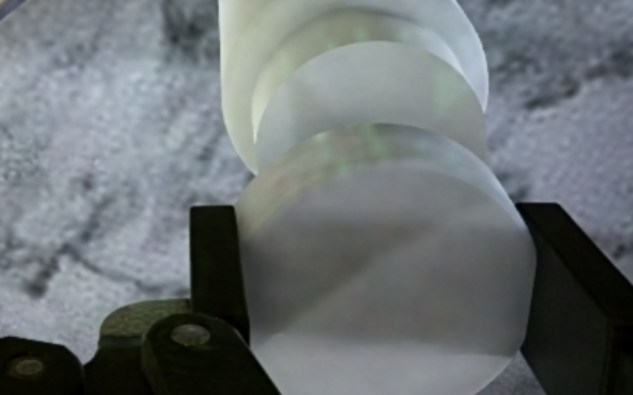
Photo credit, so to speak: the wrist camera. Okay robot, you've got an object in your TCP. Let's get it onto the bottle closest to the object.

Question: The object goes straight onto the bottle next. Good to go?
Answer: No. Tilt the object's rear end 3° to the left, pivoting on its leading end. Shift the object 5 mm to the right and 6 mm nearer to the camera. Then guide it straight on.
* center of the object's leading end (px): x=367, y=256
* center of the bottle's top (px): x=370, y=148
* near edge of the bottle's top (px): x=340, y=45
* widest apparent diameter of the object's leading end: 298 px
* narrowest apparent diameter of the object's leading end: 252 px
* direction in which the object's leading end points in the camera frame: [0.00, -0.36, 0.93]
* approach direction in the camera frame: [0.05, -0.38, 0.92]
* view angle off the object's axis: 33°
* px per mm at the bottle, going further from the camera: 5.0
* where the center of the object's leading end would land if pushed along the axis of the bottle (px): x=349, y=186
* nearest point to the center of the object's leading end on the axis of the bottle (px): x=391, y=214
